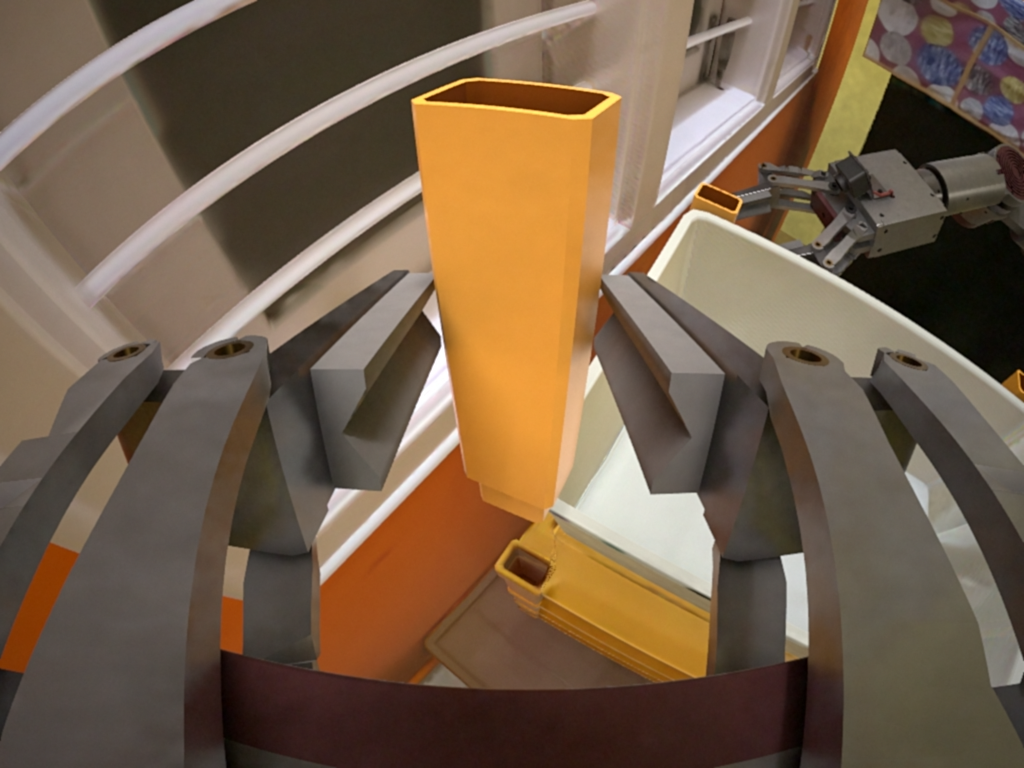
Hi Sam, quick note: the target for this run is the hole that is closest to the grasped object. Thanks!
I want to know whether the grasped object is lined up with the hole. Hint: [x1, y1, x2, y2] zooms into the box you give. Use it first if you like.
[340, 260, 660, 580]
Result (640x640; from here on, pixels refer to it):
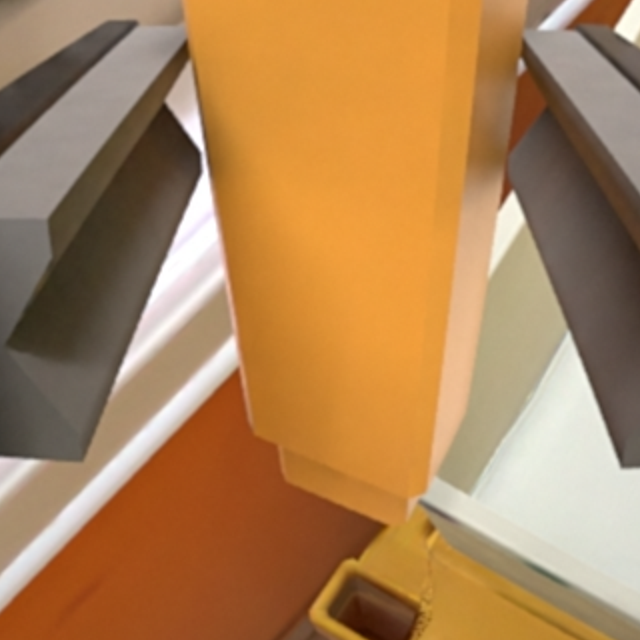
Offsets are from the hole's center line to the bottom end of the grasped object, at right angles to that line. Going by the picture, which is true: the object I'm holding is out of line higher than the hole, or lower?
higher
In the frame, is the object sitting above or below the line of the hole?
Above
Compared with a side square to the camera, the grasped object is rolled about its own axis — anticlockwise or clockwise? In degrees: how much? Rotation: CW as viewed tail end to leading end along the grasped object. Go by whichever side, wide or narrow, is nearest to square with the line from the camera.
25° clockwise
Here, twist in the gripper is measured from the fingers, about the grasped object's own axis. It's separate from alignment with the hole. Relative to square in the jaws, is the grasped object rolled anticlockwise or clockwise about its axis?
clockwise
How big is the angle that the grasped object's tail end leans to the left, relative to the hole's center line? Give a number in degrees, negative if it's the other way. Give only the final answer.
-2
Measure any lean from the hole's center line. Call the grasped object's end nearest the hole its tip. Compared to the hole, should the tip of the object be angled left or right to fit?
Right.
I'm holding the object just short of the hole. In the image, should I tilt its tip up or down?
Up
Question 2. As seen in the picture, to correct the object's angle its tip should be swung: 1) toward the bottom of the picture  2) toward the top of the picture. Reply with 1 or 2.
2
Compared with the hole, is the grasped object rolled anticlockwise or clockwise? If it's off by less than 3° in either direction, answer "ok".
anticlockwise
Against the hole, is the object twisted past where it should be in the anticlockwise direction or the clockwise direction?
anticlockwise
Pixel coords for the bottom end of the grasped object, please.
(357, 470)
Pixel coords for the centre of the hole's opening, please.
(371, 614)
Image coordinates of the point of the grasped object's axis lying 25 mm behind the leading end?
(357, 400)
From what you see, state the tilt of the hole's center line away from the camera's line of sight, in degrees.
8
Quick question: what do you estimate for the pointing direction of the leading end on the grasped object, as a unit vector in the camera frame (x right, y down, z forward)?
[0.01, 0.67, 0.75]
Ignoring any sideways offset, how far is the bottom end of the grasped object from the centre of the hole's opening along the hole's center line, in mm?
Can't tell exactly when looking along the axis: probably 126 to 160 mm. A look from the side would help.
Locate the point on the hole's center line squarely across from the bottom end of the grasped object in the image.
(358, 507)
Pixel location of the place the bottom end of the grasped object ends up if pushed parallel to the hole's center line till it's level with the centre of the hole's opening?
(370, 592)
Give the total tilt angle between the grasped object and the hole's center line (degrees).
12
